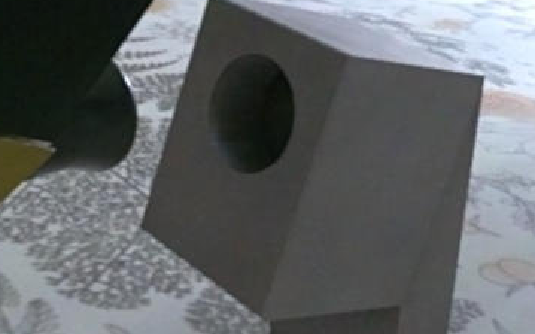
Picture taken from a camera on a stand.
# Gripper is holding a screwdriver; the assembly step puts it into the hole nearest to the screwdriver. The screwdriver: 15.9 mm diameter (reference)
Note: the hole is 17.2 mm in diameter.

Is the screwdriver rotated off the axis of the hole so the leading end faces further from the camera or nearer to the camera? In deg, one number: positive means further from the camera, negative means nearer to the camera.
8

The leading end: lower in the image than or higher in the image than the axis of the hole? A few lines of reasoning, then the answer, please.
Leading end at (97, 107), hole at (249, 113)
Gap along the axis ≈ 26.4 mm
Pushed straight in, it lands at (246, 118)
Its miss has a component of 5.2 px toward the bottom of the picture
Scale that way ≈ 7.04 px/mm
Offset = 5.2 / 7.04 = 0.7 mm
So: lower

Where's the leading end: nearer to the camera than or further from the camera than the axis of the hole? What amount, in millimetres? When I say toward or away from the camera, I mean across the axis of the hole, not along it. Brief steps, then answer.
Leading end at (97, 107), hole at (249, 113)
Gap along the axis ≈ 26.4 mm
Pushed straight in, it lands at (246, 118)
Its miss has a component of 2.4 px further from the camera
Scale that way ≈ 5.0 px/mm
Offset = 2.4 / 5.0 = 0.5 mm
So: 0.5 mm further

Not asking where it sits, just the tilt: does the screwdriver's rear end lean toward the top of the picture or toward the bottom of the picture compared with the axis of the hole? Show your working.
Leading end at (97, 107)
10 mm back along its center line: (36, 123)
If it were straight, that would be at (29, 102)
The difference has a component of 20.5 px toward the bottom of the picture
At about 8.52 px/mm, that's 20.5 / 8.52 = 2.4 mm
Its rear end leans asin(2.4 / 10) = 14° that way, so its leading end points toward the top of the picture
So: down

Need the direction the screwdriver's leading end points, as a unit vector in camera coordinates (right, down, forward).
[0.61, -0.19, 0.77]

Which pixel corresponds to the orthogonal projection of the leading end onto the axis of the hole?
(100, 101)
